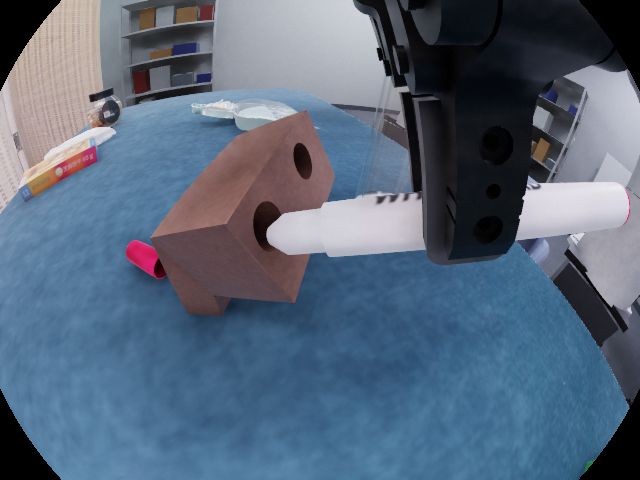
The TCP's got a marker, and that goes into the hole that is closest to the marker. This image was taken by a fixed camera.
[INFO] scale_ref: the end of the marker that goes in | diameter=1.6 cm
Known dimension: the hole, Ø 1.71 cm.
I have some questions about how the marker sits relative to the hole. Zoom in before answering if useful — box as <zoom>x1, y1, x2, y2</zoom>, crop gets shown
<zoom>160, 50, 450, 340</zoom>
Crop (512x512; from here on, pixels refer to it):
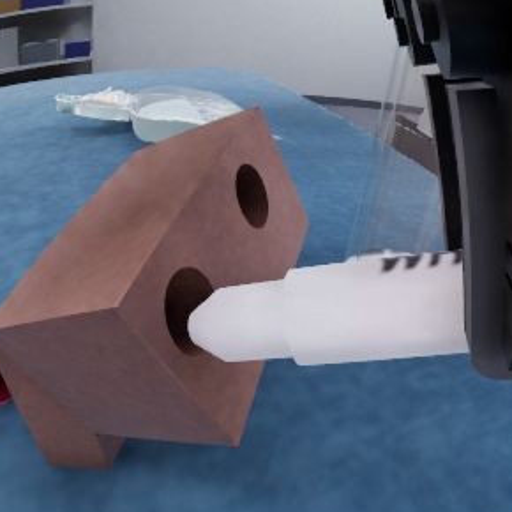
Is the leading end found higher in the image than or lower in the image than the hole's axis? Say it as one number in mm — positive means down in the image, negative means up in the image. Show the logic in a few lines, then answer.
Leading end at (196, 328), hole at (193, 311)
Gap along the axis ≈ 2.1 mm
Pushed straight in, it lands at (187, 329)
Its miss has a component of 16.4 px down in the image
Scale that way ≈ 5.36 px/mm
Offset = 16.4 / 5.36 = 3.1 mm
=> 3.1
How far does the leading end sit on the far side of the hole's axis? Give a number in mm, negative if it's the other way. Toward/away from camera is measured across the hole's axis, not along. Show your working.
Leading end at (196, 328), hole at (193, 311)
Gap along the axis ≈ 2.1 mm
Pushed straight in, it lands at (187, 329)
Its miss has a component of 8.3 px closer to the camera
Scale that way ≈ 3.21 px/mm
Offset = 8.3 / 3.21 = 2.6 mm
=> -2.6
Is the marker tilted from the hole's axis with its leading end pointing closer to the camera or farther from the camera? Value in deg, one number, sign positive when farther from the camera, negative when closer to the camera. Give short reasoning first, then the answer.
If it were straight, the marker would be seen about 54° from end-on
It's seen about 61° from end-on
Its rear end leans 61 - 54 = 7° farther from the camera, so its leading end points closer to the camera
=> -7
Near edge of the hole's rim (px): (164, 314)
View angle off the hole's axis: 53°
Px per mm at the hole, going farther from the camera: 3.1
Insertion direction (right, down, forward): [-0.90, 0.07, 0.42]
